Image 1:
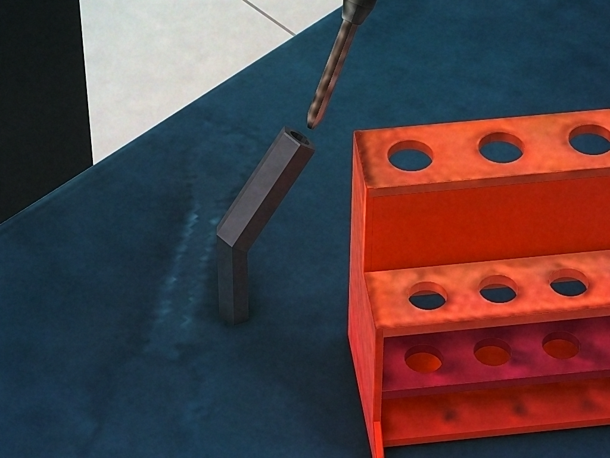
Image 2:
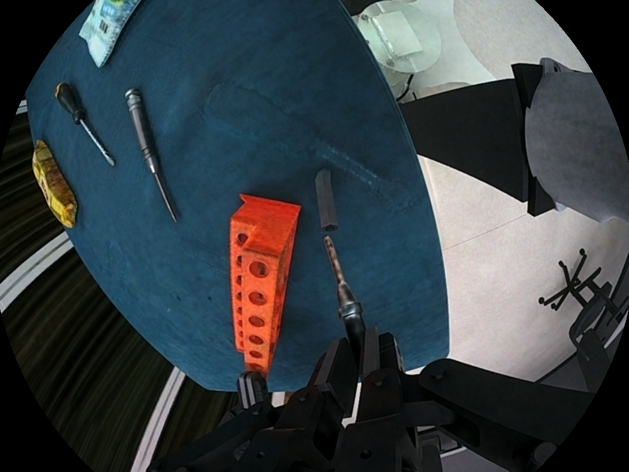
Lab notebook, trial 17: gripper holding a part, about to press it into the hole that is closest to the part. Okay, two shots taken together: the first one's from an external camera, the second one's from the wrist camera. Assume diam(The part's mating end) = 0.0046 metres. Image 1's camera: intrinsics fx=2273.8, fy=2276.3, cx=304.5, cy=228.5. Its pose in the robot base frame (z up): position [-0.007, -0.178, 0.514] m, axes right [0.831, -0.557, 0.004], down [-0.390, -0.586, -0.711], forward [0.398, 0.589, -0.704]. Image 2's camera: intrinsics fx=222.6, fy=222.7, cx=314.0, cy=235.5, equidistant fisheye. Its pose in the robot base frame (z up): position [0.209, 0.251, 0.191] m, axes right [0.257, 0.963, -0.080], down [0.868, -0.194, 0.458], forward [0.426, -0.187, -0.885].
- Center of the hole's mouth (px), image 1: (299, 138)
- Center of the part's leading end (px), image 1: (310, 128)
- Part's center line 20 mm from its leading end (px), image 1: (334, 65)
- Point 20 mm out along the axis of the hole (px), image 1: (336, 83)
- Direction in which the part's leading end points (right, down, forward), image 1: [-0.35, 0.90, 0.27]
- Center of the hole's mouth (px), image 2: (329, 228)
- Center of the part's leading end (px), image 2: (326, 235)
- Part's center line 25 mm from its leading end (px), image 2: (337, 270)
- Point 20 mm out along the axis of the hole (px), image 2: (334, 257)
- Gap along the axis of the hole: 5 mm
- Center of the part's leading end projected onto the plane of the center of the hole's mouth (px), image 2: (325, 228)
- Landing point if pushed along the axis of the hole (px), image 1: (301, 142)

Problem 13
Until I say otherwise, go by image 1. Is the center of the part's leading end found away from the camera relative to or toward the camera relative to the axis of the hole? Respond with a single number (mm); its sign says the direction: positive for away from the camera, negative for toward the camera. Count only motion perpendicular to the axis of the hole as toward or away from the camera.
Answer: -3

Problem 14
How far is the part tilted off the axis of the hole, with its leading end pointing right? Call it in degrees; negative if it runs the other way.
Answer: 12

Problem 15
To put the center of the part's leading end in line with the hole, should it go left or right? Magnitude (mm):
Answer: 1 mm left

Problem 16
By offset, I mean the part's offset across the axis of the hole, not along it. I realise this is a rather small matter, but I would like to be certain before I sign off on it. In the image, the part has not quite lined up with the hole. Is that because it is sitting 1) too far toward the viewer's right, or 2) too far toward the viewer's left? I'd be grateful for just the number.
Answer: 1

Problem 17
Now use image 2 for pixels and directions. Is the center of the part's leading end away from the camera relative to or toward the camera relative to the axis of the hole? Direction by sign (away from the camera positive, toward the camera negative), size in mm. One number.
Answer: -1
